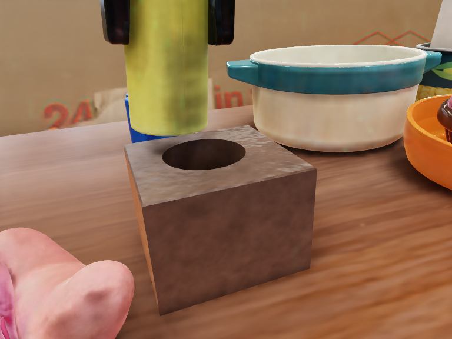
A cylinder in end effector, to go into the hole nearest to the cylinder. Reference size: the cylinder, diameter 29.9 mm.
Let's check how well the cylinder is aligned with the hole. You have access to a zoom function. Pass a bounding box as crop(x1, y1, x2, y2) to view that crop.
crop(50, 0, 330, 280)
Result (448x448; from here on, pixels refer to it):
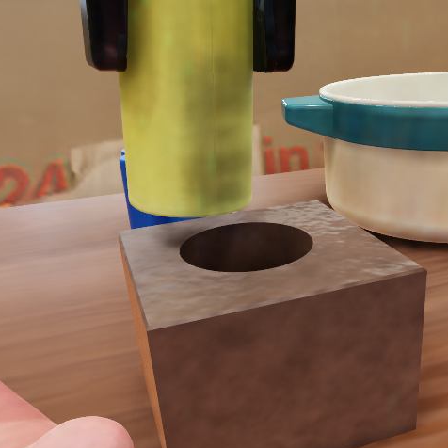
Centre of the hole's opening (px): x=246, y=244

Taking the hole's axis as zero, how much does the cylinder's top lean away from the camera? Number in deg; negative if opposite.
1
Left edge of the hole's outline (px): x=179, y=250
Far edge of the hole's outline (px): x=241, y=223
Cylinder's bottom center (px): x=191, y=200
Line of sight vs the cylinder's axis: 74°
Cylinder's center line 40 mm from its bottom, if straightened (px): x=170, y=22
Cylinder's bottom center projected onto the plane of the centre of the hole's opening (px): x=195, y=235
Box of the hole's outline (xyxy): [179, 222, 312, 272]

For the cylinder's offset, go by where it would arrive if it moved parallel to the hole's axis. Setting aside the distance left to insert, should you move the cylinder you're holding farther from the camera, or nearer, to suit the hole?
Nearer

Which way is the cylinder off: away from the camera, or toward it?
away
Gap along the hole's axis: 9 mm
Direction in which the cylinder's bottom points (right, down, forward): [-0.03, 0.92, 0.39]
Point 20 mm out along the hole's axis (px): x=240, y=161
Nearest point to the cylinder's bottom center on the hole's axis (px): x=243, y=207

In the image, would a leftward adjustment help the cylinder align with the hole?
No

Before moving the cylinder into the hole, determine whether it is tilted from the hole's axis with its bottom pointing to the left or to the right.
Left

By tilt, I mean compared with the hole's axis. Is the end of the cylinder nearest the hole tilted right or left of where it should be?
left
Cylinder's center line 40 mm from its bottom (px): x=184, y=22
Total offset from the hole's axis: 16 mm
